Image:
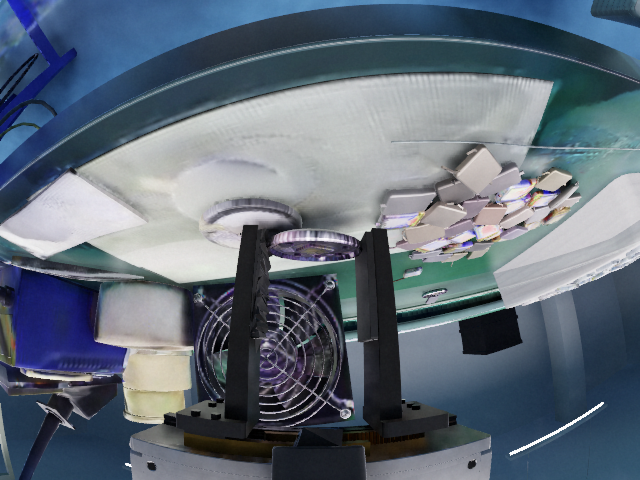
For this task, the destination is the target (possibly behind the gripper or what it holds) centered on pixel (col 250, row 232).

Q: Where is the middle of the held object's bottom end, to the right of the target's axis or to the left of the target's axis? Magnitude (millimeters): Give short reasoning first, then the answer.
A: Leading end at (314, 239), target at (250, 232)
Gap along the axis ≈ 7.6 mm
Pushed straight on, it lands at (312, 224)
Its miss has a component of 62.9 px to the right
Scale that way ≈ 2.1 px/mm
Offset = 62.9 / 2.1 = 30.0 mm
So: 30.0 mm right
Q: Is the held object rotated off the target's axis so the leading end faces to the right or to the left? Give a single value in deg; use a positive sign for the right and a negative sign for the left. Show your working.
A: Leading end at (314, 239)
10 mm back along its center line: (313, 260)
If it were straight, that would be at (316, 259)
The difference has a component of 2.6 px to the left
At about 2.21 px/mm, that's 2.6 / 2.21 = 1.2 mm
Its tail end leans asin(1.2 / 10) = 7° that way, so its leading end points to the right
So: 7
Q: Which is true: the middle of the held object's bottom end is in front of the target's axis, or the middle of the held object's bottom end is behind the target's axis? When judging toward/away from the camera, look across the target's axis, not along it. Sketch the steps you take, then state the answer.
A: Leading end at (314, 239), target at (250, 232)
Gap along the axis ≈ 7.6 mm
Pushed straight on, it lands at (312, 224)
Its miss has a component of 3.9 px toward the viewer
Scale that way ≈ 0.9 px/mm
Offset = 3.9 / 0.9 = 4.3 mm
So: In front
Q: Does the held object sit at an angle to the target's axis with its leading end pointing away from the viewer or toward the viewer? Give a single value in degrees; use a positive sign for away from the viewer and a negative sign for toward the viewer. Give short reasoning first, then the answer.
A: If it were straight, the held object would be seen about 68° from end-on
It's seen about 75° from end-on
Its tail end leans 75 - 68 = 7° away from the viewer, so its leading end points toward the viewer
So: -7
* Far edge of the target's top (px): (256, 250)
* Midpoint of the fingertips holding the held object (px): (314, 241)
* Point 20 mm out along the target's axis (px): (251, 272)
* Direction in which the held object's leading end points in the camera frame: [0.02, -0.96, 0.26]
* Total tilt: 10°
